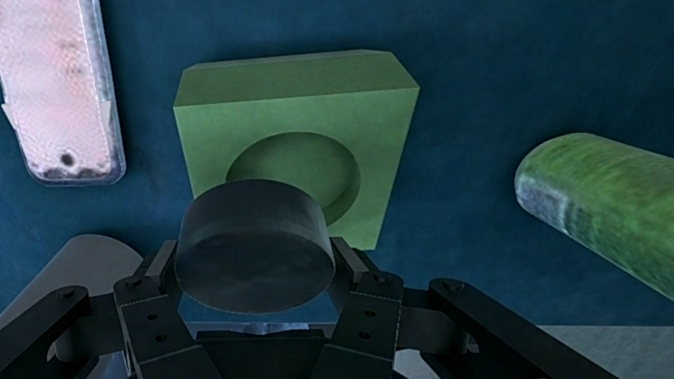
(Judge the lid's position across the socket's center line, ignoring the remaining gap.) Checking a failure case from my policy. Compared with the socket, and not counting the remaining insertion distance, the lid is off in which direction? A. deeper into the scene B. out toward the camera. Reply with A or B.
B

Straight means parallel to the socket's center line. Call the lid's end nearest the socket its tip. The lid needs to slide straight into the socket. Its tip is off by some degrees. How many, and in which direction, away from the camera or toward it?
4 degrees, toward the camera.

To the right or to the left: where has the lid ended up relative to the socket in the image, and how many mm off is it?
To the left, 19 mm

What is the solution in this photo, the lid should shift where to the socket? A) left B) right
B

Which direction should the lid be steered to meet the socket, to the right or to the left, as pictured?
It should be steered to the right.
